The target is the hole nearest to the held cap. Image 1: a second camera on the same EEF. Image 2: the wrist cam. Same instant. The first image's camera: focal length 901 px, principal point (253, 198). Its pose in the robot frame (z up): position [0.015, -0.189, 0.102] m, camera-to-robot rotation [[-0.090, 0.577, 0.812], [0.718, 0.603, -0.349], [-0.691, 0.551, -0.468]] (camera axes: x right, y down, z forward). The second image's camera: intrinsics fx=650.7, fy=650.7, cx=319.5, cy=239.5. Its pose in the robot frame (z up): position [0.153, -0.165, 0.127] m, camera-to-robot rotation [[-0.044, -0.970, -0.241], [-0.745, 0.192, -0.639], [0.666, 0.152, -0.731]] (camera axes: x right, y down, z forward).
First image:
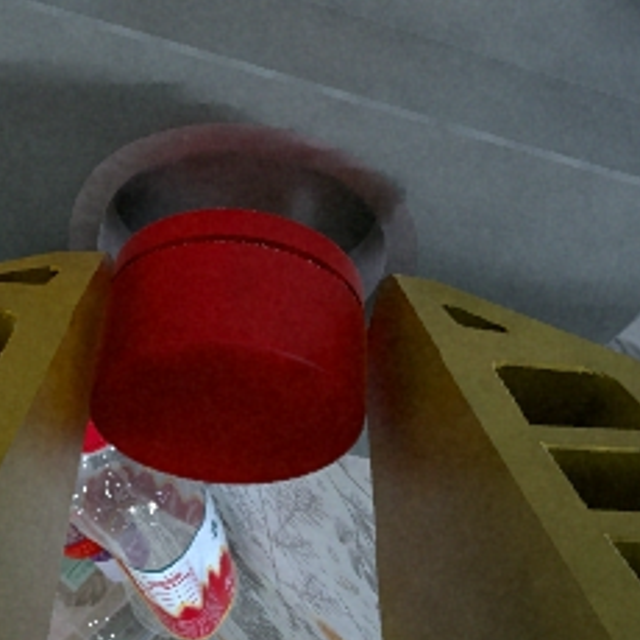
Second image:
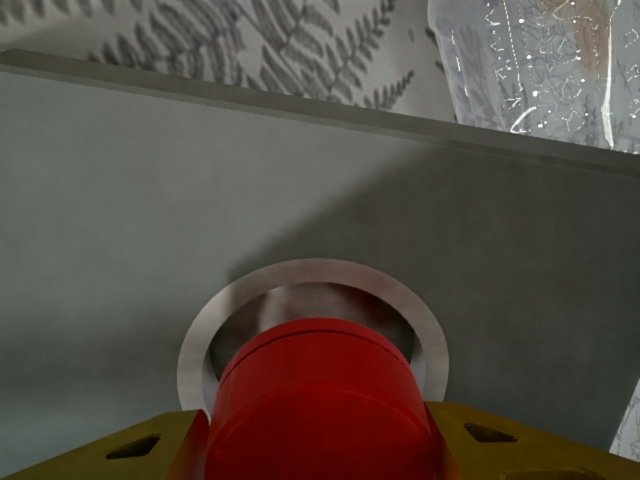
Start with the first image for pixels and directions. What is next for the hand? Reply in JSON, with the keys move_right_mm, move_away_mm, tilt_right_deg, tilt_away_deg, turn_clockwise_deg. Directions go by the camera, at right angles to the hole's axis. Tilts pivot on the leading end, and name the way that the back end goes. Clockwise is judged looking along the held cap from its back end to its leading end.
{"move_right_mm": 0.2, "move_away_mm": -0.1, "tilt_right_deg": 0, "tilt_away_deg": 0, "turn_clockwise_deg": 0}
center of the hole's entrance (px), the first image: (239, 255)
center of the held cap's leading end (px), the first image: (235, 293)
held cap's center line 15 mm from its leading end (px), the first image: (224, 408)
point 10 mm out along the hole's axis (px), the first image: (234, 324)
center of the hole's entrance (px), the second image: (315, 383)
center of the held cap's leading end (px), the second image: (317, 405)
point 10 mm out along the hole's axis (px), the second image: (317, 424)
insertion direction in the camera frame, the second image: [-0.04, -0.37, 0.93]
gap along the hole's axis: 5.7 mm
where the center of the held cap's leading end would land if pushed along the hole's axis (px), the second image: (316, 383)
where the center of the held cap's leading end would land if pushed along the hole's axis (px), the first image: (238, 256)
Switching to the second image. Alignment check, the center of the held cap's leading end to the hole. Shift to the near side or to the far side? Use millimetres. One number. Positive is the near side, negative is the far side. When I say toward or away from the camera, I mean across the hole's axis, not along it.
-0.1
